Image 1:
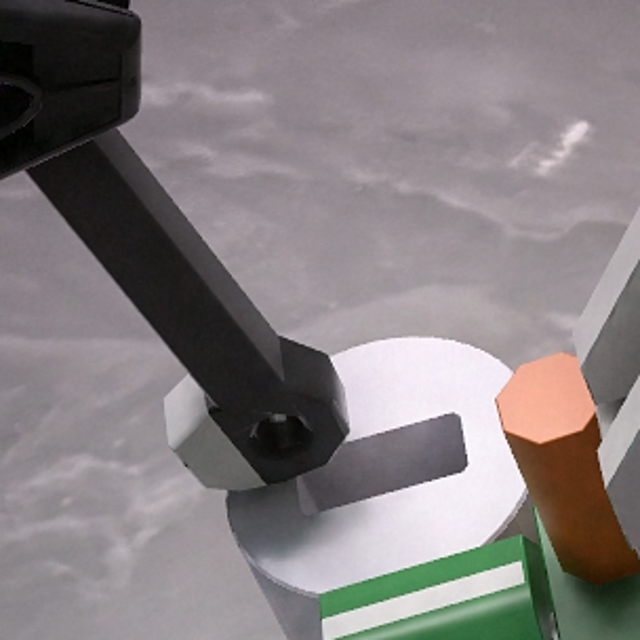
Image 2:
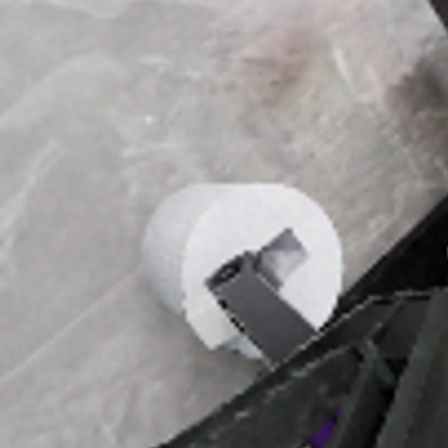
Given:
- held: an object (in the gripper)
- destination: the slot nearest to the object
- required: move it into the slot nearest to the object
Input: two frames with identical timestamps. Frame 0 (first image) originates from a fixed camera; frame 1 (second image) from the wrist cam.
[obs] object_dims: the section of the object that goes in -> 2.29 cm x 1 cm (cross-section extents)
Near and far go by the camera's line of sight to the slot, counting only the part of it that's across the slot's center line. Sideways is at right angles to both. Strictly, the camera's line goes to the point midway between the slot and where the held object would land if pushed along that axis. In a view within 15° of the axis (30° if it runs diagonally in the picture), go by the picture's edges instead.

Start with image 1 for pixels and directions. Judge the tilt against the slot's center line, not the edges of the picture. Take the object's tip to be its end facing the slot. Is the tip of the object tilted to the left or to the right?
The tip is tilted to the right.

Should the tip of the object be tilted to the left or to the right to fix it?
The tip should be tilted to the left.

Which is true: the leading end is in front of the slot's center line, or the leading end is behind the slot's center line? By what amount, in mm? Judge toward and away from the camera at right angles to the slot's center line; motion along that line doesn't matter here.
7.1 mm behind
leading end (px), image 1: (292, 453)
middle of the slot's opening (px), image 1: (380, 463)
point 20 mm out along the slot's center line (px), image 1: (337, 371)
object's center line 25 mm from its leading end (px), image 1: (207, 346)
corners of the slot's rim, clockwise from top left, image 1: (293, 457), (459, 410), (469, 470), (301, 517)
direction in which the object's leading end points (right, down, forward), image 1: [0.43, 0.54, 0.72]
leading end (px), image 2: (225, 286)
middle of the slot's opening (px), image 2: (266, 270)
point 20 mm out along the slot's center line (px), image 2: (300, 281)
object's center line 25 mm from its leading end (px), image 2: (249, 315)
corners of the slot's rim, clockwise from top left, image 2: (220, 283), (288, 224), (311, 256), (244, 316)
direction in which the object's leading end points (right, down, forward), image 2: [-0.16, -0.08, 0.98]
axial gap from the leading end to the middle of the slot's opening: 1.8 mm
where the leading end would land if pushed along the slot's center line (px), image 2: (223, 285)
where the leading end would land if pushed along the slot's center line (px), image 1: (296, 460)

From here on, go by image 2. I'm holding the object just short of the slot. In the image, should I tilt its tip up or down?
Down
